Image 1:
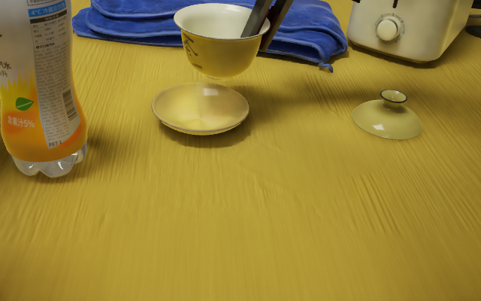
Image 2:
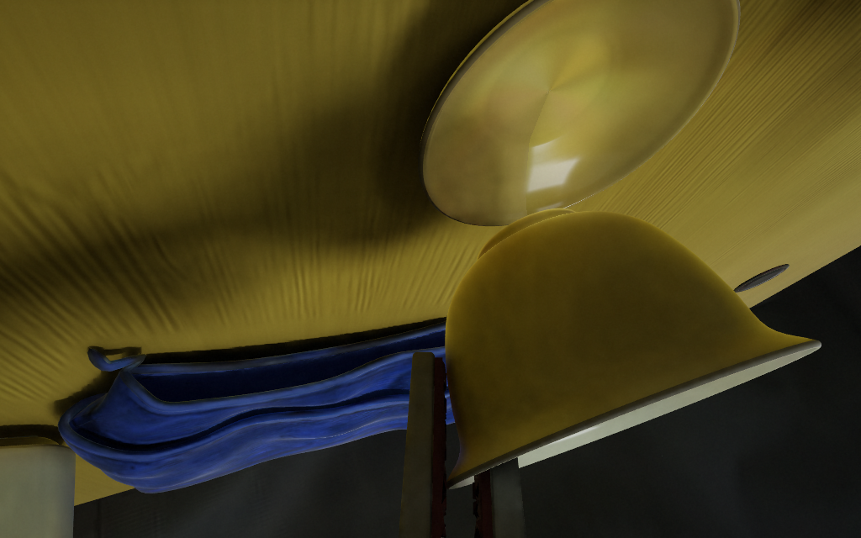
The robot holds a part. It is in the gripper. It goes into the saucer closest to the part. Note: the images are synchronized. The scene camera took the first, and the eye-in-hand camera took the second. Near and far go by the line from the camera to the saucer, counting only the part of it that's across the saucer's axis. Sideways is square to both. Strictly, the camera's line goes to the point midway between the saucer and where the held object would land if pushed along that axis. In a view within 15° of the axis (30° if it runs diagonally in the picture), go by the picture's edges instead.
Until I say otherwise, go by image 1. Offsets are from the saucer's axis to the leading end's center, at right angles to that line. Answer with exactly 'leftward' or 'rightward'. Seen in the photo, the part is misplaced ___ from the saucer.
rightward
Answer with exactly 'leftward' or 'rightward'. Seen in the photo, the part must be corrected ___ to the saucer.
leftward
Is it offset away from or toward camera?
Away
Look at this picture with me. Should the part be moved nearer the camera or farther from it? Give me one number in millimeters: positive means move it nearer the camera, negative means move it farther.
+22 mm
